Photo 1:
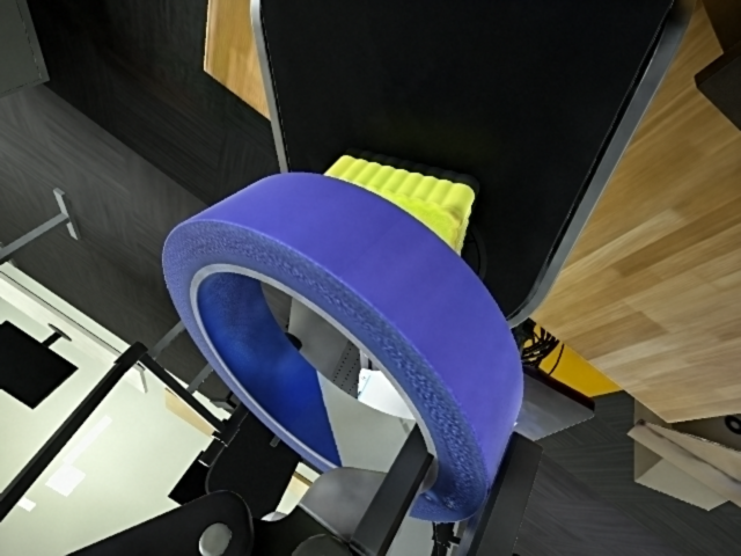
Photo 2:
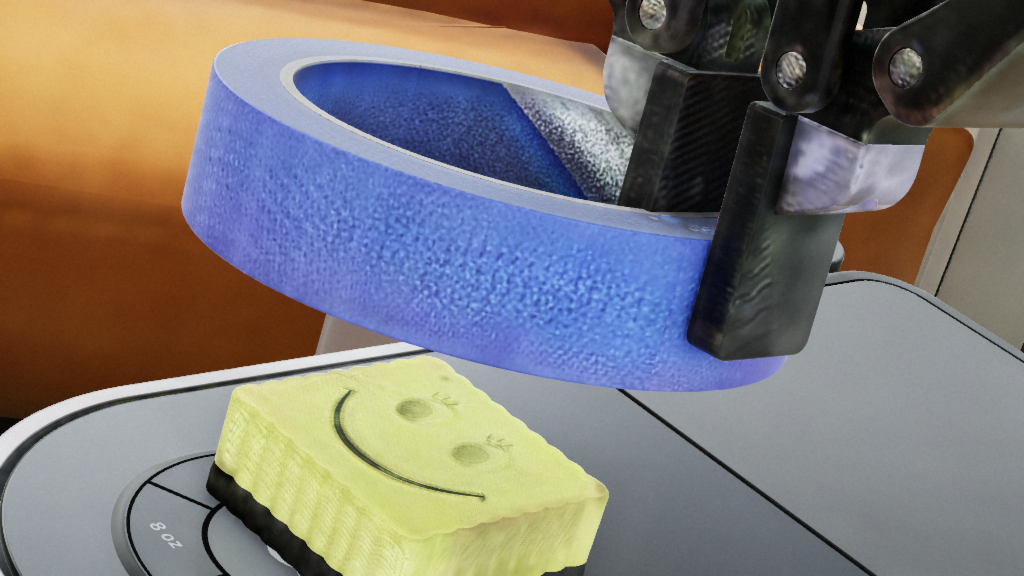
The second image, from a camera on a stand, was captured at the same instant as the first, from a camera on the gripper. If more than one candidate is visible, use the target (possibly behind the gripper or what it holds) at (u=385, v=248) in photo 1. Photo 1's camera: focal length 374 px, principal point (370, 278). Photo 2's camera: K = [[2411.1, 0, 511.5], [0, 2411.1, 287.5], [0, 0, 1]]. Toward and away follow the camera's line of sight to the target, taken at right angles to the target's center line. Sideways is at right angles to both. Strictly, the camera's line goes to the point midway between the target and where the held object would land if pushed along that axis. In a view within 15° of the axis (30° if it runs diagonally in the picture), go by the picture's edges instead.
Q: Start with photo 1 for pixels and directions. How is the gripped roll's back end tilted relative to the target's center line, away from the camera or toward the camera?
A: toward

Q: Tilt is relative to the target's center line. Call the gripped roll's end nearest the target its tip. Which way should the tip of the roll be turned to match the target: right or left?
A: Left

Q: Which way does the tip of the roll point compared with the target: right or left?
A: Right

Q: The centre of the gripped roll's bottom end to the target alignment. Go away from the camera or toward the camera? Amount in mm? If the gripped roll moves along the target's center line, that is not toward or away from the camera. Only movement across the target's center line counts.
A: toward, 1 mm
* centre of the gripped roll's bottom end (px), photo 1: (351, 332)
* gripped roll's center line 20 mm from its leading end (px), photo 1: (309, 379)
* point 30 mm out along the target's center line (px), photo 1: (346, 307)
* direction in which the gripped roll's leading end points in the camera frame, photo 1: [0.54, -0.56, 0.63]
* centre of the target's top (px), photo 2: (423, 440)
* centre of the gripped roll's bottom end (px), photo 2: (487, 271)
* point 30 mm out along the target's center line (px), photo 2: (468, 289)
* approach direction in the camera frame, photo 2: [-0.27, 0.87, 0.40]
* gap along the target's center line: 36 mm
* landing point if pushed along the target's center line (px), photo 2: (430, 457)
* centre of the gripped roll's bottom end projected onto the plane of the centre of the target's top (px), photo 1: (397, 257)

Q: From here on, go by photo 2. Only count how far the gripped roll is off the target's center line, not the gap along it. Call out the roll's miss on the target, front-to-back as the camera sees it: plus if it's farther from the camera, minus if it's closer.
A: -5 mm

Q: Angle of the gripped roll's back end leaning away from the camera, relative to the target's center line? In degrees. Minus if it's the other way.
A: 8

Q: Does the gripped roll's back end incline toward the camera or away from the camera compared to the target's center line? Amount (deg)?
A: away, 8°

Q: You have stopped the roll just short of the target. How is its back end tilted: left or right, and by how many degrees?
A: Left, 2°

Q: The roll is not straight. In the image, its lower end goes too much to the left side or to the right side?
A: right
